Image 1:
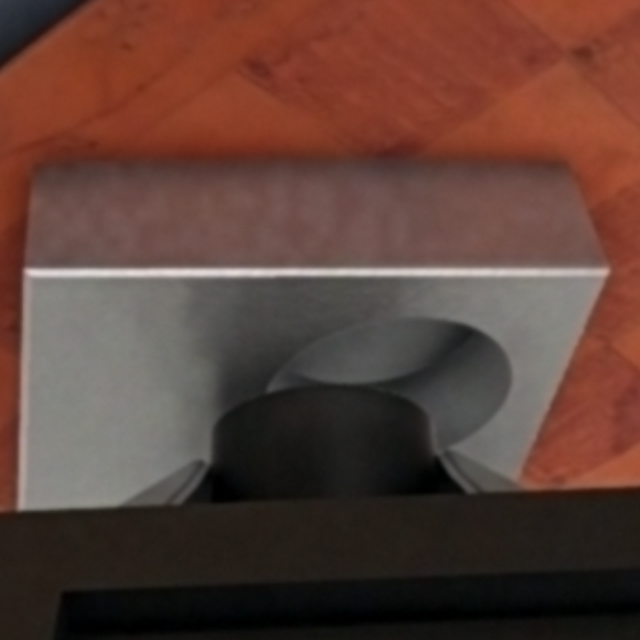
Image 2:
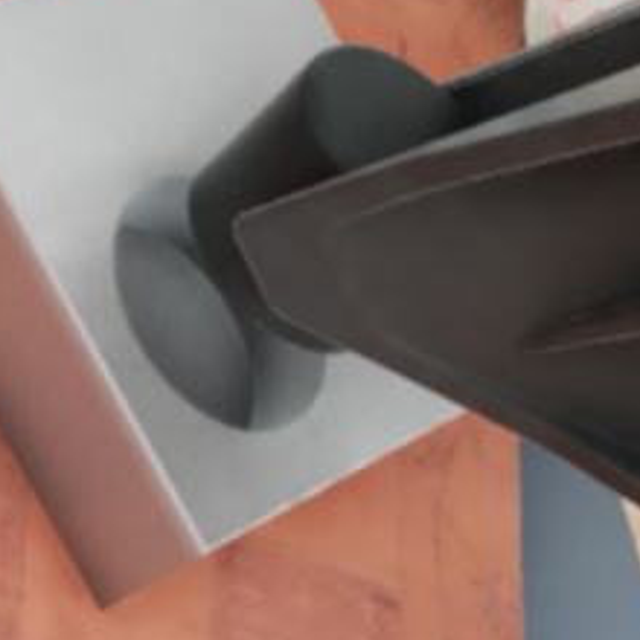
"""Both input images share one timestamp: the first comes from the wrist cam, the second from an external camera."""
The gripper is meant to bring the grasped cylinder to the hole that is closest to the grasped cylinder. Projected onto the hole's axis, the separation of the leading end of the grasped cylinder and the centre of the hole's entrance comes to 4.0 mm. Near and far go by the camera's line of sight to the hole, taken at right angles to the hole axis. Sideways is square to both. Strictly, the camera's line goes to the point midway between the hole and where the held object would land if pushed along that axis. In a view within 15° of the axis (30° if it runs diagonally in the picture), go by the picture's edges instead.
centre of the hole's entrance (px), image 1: (388, 396)
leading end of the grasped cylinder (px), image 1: (322, 432)
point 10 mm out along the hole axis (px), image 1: (402, 467)
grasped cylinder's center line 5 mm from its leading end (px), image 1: (323, 471)
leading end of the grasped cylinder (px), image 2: (282, 256)
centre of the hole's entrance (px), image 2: (221, 302)
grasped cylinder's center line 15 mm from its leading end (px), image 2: (361, 183)
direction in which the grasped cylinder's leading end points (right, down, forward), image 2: [-0.57, 0.56, 0.60]
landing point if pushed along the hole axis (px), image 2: (260, 270)
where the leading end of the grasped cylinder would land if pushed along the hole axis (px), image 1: (318, 404)
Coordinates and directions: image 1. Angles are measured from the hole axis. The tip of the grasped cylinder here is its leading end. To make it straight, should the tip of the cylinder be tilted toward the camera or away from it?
The tip should be tilted 8° away from the camera.
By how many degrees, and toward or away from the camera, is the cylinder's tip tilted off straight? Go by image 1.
8 degrees, toward the camera.
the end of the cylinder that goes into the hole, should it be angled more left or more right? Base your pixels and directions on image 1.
left
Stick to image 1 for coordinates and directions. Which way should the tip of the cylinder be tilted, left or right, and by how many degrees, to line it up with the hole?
Left, 6 degrees
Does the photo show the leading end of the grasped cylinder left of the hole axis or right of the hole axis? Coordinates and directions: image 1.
left
